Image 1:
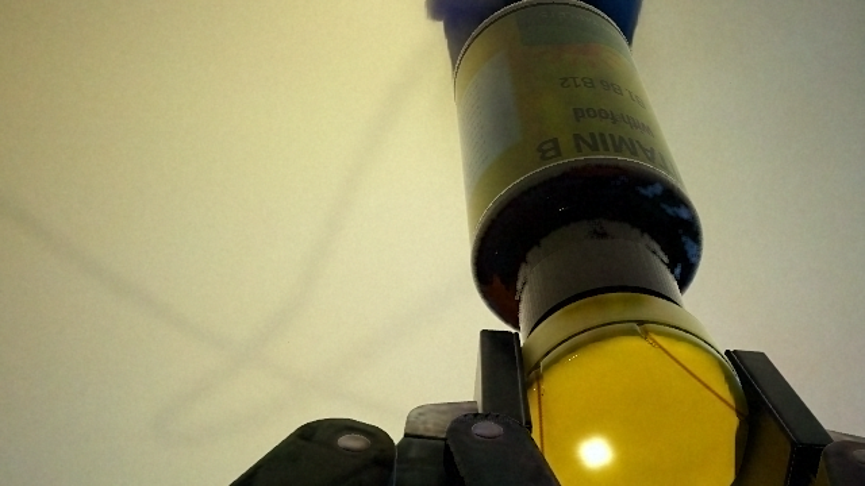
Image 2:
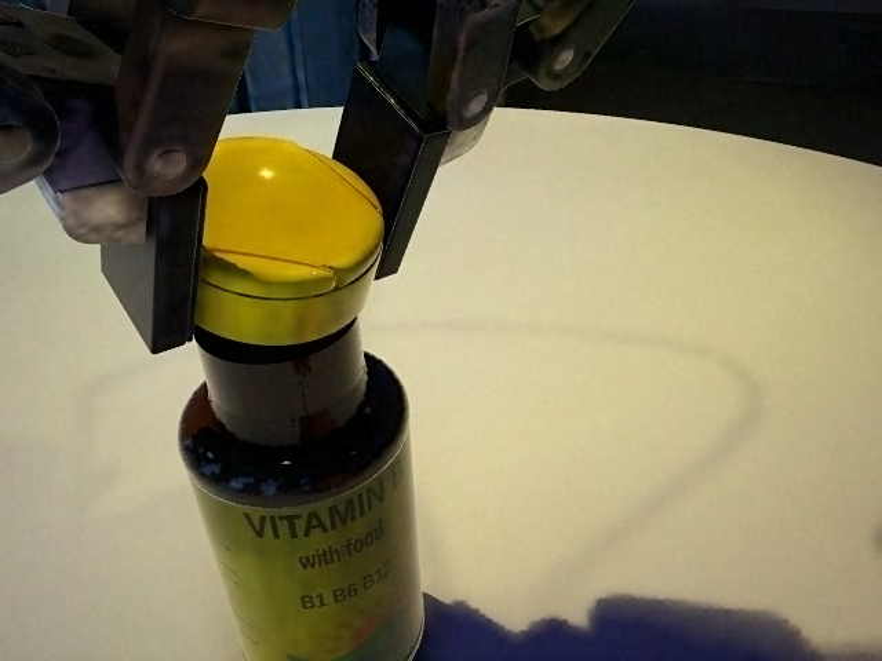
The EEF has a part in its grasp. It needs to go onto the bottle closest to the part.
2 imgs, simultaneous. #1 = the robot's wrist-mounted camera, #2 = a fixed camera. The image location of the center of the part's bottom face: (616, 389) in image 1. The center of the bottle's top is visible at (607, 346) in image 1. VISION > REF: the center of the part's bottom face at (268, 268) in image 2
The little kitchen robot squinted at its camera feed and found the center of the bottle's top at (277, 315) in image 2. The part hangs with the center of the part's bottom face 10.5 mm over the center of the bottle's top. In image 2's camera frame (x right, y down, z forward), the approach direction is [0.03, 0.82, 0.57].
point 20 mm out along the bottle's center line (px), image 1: (628, 430)
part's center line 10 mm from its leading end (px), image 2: (272, 227)
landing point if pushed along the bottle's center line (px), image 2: (277, 314)
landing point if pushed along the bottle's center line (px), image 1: (606, 347)
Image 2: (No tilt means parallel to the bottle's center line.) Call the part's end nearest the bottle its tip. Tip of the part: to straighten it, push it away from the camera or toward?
Toward
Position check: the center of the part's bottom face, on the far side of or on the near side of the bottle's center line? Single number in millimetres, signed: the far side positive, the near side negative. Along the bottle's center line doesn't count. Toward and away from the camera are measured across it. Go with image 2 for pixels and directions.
+0.4
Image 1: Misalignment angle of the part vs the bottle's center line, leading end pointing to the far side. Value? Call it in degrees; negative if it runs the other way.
+18
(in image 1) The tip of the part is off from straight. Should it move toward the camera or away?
toward
